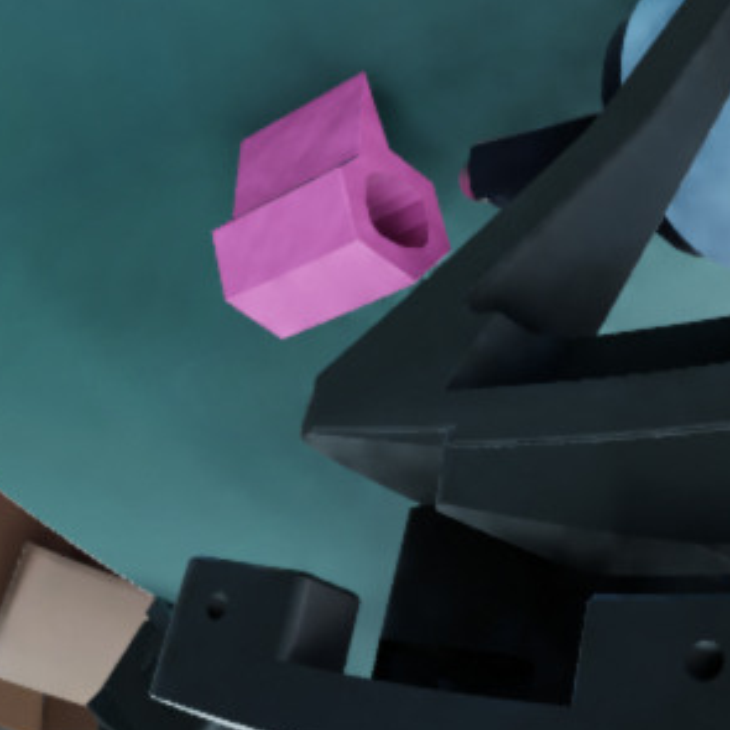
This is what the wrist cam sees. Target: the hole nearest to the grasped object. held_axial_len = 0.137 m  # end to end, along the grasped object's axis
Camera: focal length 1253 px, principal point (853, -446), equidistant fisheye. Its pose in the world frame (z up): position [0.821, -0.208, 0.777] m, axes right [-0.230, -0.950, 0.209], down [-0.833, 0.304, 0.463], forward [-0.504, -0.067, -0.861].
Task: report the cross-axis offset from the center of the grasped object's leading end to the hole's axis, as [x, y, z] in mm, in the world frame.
[7.4, 2.5, 6.1]
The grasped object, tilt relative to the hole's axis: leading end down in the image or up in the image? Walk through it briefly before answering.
Leading end at (465, 183)
30 mm back along its center line: (624, 146)
If it were straight, that would be at (618, 104)
The difference has a component of 39.5 px down in the image
At about 7.19 px/mm, that's 39.5 / 7.19 = 5.5 mm
Its tail end leans asin(5.5 / 30) = 11° that way, so its leading end points up in the image
Answer: Up
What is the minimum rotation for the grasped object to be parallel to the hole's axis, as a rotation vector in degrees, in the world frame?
[11, 4, 3]
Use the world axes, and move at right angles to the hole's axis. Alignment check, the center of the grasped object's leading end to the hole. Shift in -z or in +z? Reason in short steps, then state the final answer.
Move down in the image ≈ -1.0 mm, along [-0.65, -0.22, 0.72]
Move away from the camera ≈ -9.8 mm, along [-0.68, -0.24, -0.69]
z: -1.0 × 0.72 + -9.8 × -0.69 = 6.0 mm
Answer: +z
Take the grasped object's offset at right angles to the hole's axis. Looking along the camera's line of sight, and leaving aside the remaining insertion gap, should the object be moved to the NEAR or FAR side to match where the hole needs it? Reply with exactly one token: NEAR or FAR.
NEAR
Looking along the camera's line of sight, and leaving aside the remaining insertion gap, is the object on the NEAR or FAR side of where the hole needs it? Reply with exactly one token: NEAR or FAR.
FAR
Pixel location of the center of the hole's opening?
(397, 210)
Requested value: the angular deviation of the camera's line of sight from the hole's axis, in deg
51°
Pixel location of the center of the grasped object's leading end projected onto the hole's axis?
(427, 195)
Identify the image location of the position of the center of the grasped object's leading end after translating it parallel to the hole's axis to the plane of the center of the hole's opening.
(435, 198)
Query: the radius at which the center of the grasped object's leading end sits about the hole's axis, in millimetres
9.9 mm
